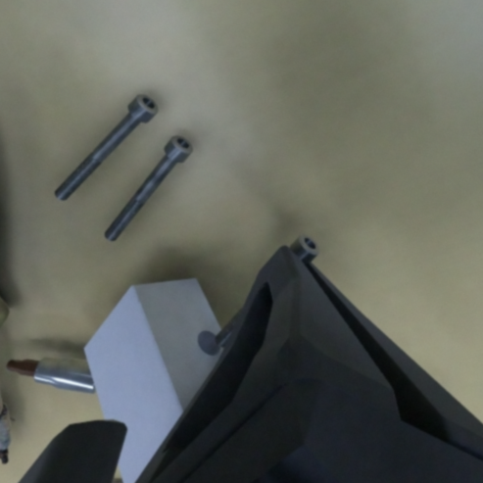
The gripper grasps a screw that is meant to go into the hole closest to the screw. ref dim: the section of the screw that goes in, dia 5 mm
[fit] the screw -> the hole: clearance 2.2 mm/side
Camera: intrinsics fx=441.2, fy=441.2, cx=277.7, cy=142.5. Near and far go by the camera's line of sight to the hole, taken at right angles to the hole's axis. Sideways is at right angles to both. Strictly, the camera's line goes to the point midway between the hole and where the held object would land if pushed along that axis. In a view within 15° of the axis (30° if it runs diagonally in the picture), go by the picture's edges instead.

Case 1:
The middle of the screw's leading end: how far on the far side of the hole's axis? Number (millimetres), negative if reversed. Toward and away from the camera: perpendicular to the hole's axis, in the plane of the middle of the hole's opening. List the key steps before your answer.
Leading end at [220, 341], hole at [209, 342]
Gap along the axis ≈ 2.2 mm
Pushed straight in, it lands at [216, 345]
Its miss has a component of 4.1 px further from the camera
Scale that way ≈ 2.13 px/mm
Offset = 4.1 / 2.13 = 1.9 mm
So: 1.9
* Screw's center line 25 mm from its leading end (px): [261, 297]
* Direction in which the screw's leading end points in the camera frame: [-0.59, 0.74, 0.33]
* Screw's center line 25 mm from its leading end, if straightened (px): [261, 298]
